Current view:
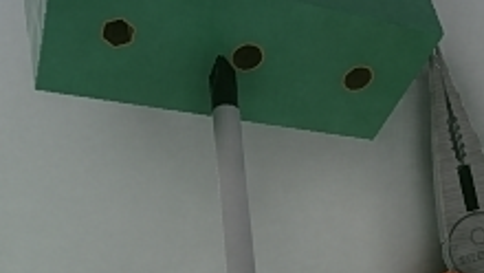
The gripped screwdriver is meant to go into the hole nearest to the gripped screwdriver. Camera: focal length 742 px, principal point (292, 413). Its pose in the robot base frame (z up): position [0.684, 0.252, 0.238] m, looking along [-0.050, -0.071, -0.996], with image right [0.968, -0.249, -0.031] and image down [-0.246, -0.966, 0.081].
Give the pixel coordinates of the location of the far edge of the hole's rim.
(249, 69)

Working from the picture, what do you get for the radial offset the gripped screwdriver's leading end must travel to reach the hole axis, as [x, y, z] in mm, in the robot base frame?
[5.9, -1.1, -2.3]

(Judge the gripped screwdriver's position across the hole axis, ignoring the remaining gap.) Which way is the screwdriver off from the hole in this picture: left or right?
left

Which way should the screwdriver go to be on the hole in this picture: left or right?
right

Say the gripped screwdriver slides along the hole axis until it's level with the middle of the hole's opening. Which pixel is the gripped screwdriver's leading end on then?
(220, 55)

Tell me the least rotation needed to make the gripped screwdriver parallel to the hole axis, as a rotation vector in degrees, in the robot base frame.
[-7, 3, 7]

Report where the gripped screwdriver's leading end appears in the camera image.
(220, 57)

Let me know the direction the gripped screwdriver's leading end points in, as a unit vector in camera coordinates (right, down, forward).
[-0.10, -0.97, 0.23]

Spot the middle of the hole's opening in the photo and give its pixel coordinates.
(247, 57)

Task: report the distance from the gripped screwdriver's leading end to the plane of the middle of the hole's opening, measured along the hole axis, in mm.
0.6 mm

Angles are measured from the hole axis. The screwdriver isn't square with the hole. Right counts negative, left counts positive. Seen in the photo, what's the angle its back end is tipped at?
7°

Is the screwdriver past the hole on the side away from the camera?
No

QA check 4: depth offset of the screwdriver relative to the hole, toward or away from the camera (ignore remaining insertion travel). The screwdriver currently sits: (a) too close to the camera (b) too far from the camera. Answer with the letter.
a

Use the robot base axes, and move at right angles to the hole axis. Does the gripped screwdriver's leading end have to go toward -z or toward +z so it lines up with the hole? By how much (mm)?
-z, 2.3 mm

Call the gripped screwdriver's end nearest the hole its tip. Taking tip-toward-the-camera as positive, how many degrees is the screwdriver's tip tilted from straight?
7 degrees

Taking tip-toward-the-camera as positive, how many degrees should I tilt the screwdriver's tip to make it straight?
-7 degrees
